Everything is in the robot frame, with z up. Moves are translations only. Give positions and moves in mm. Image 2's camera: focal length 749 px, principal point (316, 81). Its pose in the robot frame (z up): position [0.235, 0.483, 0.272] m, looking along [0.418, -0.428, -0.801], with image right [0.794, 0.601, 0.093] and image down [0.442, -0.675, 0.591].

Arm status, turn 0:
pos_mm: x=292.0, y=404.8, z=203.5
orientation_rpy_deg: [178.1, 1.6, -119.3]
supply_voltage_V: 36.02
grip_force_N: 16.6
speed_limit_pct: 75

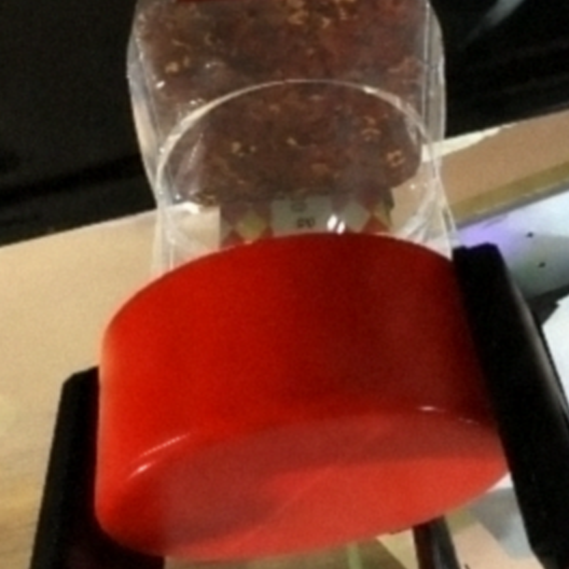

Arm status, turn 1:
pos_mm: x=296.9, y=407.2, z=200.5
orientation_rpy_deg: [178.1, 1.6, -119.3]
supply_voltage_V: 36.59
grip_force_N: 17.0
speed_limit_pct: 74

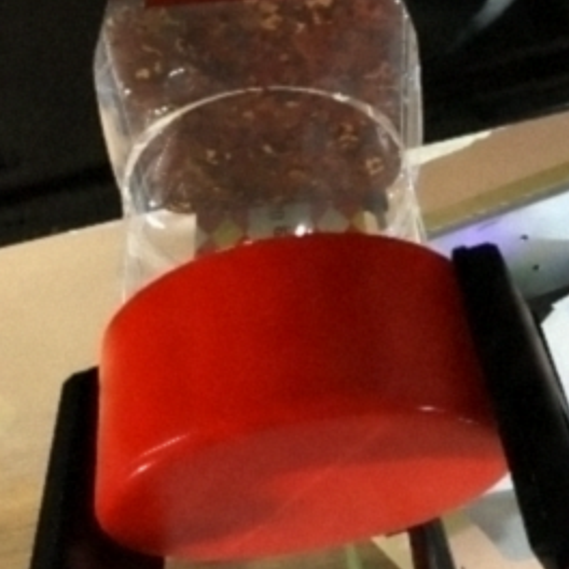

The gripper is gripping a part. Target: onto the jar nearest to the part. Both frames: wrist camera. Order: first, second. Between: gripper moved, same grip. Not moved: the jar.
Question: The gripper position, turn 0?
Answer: x=292.0, y=404.8, z=203.5

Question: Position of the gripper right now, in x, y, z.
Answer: x=296.9, y=407.2, z=200.5

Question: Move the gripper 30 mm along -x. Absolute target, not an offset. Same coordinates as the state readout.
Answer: x=266.9, y=407.2, z=200.5

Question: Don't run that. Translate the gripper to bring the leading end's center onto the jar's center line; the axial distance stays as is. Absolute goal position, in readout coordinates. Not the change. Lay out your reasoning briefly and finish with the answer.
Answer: Now at x=296.9, y=407.2, z=200.5
Move by x=-2.2, y=-0.8, z=0.0
x: 296.9 - 2.2 = 294.7
y: 407.2 - 0.8 = 406.4
z: 200.5 + 0.0 = 200.5
So: x=294.7, y=406.4, z=200.5
